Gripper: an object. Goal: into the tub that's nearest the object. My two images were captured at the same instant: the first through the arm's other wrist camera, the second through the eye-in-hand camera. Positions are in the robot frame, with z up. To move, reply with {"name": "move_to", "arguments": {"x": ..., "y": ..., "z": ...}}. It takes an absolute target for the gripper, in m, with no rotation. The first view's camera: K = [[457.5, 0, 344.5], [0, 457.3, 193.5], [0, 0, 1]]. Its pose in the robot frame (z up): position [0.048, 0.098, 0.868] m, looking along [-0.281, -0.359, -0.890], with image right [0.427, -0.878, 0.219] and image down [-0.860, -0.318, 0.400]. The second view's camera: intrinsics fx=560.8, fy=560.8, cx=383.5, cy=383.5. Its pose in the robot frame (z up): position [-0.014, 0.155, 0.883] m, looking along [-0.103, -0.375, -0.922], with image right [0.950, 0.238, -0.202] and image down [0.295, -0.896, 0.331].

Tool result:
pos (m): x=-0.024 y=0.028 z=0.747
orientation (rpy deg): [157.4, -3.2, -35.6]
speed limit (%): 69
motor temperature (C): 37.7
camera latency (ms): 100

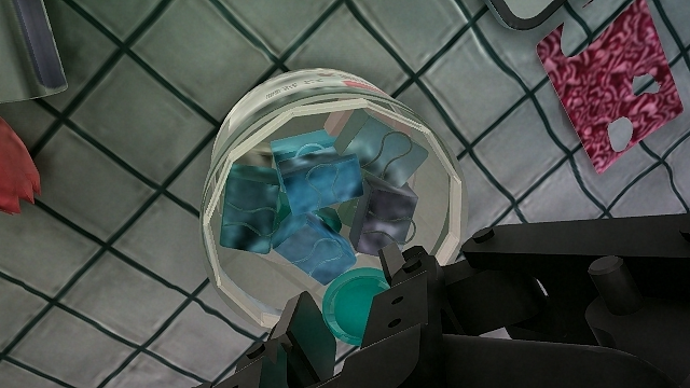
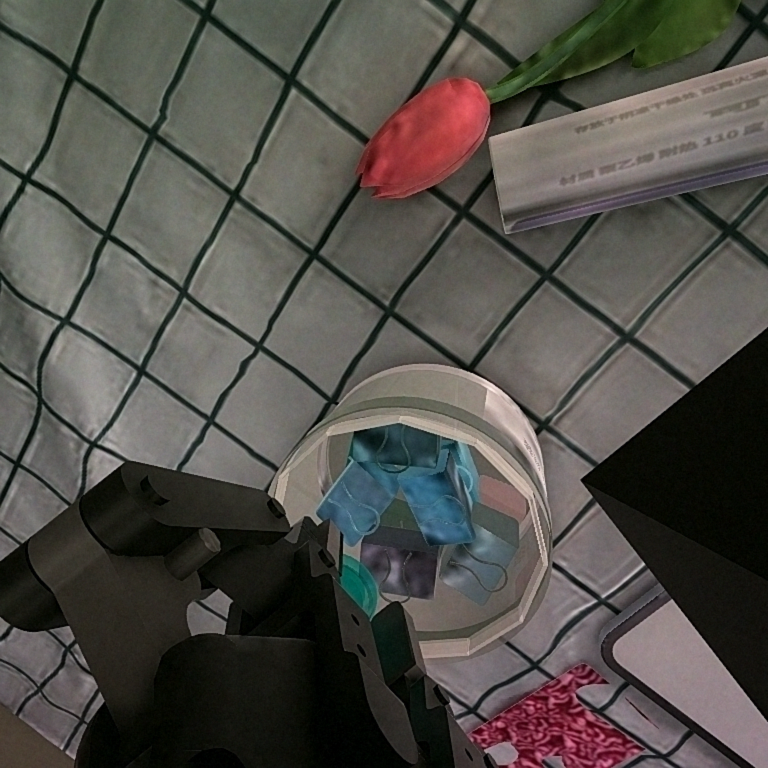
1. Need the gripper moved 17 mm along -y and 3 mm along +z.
{"name": "move_to", "arguments": {"x": -0.024, "y": 0.011, "z": 0.750}}
